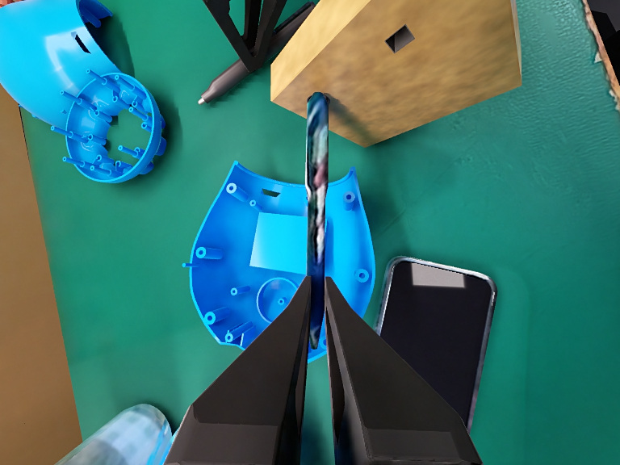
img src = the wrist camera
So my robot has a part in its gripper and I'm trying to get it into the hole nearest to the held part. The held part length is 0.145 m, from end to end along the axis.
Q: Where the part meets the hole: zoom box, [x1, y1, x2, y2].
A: [250, 40, 390, 180]
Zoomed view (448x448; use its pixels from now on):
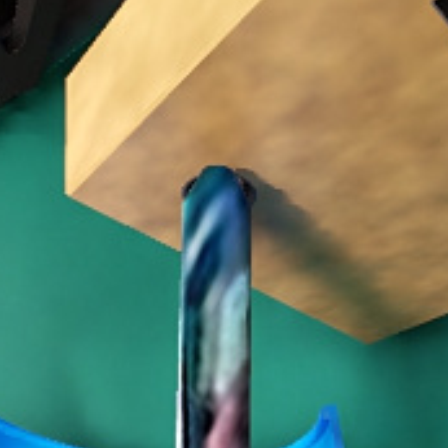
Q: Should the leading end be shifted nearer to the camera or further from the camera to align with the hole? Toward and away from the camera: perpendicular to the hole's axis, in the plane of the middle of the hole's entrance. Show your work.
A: Leading end at (218, 173), hole at (219, 195)
Gap along the axis ≈ 1.9 mm
Pushed straight in, it lands at (218, 162)
Its miss has a component of 32.8 px nearer to the camera
Scale that way ≈ 3.92 px/mm
Offset = 32.8 / 3.92 = 8.4 mm
Answer: Further
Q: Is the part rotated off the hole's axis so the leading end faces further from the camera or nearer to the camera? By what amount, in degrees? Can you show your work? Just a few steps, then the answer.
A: Leading end at (218, 173)
30 mm back along its center line: (215, 349)
If it were straight, that would be at (218, 344)
The difference has a component of 4.5 px further from the camera
At about 2.55 px/mm, that's 4.5 / 2.55 = 1.8 mm
Its rear end leans asin(1.8 / 30) = 3° that way, so its leading end points nearer to the camera
Answer: 3° nearer
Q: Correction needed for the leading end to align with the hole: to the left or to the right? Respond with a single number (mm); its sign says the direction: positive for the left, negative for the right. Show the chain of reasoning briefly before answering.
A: Leading end at (218, 173), hole at (219, 195)
Gap along the axis ≈ 1.9 mm
Pushed straight in, it lands at (218, 162)
Its miss has a component of 1.2 px to the left
Scale that way ≈ 5.56 px/mm
Offset = 1.2 / 5.56 = 0.2 mm
Answer: -0.2
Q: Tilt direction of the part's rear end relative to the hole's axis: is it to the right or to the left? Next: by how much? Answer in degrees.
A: 1° left
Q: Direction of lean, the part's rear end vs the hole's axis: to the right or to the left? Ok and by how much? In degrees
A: 1° left
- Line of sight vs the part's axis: 57°
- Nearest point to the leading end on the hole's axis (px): (219, 205)
